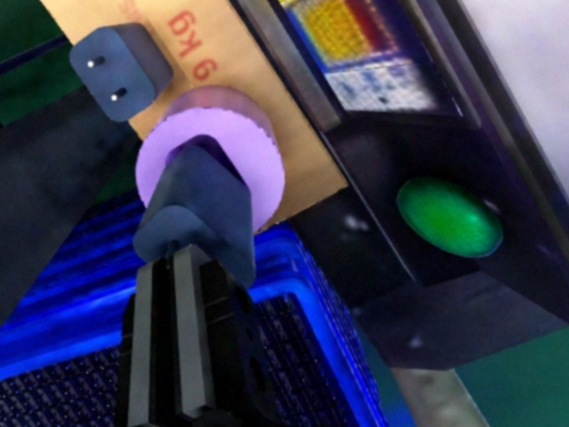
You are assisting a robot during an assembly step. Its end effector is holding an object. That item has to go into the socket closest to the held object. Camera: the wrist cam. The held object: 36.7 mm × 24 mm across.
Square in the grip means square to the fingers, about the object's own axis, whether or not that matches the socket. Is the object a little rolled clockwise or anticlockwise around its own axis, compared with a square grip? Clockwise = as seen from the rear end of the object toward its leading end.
anticlockwise

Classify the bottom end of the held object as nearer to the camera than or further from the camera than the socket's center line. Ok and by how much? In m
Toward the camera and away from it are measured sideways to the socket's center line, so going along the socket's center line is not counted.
0.0027 m further

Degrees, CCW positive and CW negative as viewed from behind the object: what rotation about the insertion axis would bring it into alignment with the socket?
-13.8°

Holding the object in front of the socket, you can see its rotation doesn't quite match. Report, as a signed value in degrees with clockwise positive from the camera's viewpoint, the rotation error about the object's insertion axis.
-13.8 degrees

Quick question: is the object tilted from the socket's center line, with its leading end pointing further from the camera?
no

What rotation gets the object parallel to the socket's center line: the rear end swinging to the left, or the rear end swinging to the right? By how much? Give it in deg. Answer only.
0.4° right

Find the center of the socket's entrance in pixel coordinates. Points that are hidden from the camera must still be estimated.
[208, 179]

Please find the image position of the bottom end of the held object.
[206, 186]

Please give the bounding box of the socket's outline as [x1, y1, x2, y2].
[165, 134, 251, 222]

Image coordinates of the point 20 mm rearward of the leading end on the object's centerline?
[201, 211]

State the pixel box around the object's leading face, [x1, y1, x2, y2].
[162, 145, 251, 224]

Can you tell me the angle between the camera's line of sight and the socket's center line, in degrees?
25.2

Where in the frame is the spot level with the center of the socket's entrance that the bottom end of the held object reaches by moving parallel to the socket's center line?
[206, 185]
